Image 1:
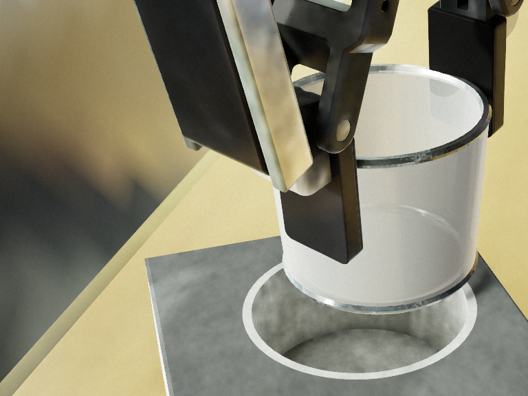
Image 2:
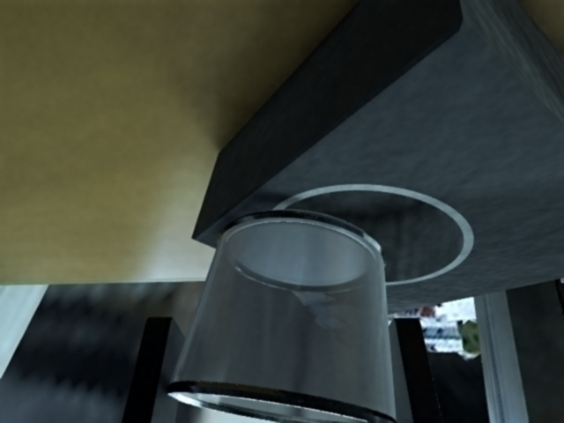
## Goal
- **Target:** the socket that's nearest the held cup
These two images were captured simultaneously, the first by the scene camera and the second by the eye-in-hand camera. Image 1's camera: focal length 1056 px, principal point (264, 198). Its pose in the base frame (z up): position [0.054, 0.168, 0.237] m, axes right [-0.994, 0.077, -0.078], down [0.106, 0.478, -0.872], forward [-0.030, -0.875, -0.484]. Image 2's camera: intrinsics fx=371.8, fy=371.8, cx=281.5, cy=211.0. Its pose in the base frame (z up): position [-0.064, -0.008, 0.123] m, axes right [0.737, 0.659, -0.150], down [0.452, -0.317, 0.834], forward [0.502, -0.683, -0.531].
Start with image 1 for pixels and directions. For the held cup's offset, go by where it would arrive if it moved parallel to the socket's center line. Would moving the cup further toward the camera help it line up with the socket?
Yes
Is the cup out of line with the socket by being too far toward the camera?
No
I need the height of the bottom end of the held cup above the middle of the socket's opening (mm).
1 mm
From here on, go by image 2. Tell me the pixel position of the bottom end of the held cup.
(300, 250)
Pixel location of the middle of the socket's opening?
(361, 245)
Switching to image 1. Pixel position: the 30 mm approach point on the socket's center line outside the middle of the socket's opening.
(354, 213)
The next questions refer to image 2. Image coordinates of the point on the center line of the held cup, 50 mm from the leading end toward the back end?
(279, 410)
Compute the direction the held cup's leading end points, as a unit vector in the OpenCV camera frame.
[0.14, -0.83, 0.54]
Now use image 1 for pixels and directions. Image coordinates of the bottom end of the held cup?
(379, 262)
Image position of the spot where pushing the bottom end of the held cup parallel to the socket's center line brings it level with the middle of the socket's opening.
(379, 265)
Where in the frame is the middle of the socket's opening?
(358, 305)
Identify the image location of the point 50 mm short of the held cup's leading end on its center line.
(374, 111)
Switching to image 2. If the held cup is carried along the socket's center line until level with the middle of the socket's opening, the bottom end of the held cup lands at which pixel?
(300, 248)
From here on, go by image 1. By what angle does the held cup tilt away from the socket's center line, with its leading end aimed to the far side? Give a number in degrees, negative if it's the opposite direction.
1
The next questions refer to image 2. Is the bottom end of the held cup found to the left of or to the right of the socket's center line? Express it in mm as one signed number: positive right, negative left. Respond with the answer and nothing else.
-20
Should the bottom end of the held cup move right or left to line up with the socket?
right
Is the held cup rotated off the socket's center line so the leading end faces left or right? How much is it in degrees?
0°
